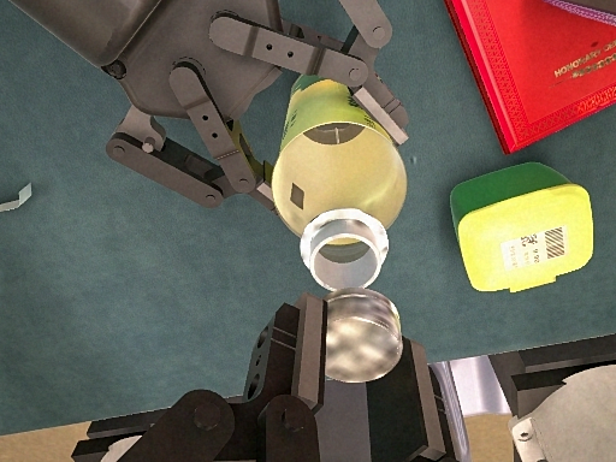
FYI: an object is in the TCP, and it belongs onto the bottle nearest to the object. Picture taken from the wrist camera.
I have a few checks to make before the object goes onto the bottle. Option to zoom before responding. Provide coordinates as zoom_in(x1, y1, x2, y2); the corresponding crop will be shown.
zoom_in(270, 170, 500, 400)
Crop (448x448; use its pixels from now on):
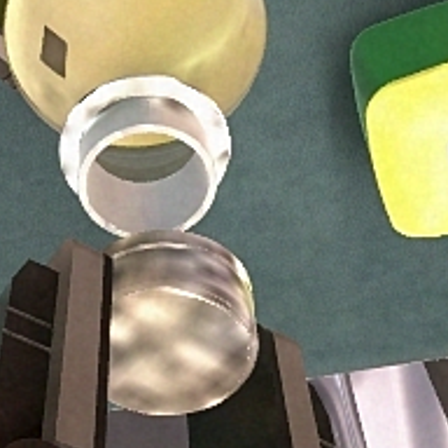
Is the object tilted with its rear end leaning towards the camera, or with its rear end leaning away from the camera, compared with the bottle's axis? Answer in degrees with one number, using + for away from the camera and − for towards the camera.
0
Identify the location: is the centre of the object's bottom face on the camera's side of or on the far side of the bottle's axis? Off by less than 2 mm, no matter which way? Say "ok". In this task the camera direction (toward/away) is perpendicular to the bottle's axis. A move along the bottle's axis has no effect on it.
Far side
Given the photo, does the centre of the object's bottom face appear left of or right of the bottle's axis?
Right
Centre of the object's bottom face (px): (162, 298)
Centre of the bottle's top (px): (147, 185)
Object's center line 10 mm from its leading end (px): (165, 344)
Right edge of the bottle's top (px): (218, 179)
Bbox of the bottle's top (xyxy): [76, 125, 217, 241]
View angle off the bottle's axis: 35 deg
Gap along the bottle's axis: 23 mm
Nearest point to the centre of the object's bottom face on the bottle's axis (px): (155, 270)
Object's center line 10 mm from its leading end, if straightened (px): (167, 344)
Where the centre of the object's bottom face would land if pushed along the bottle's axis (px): (154, 212)
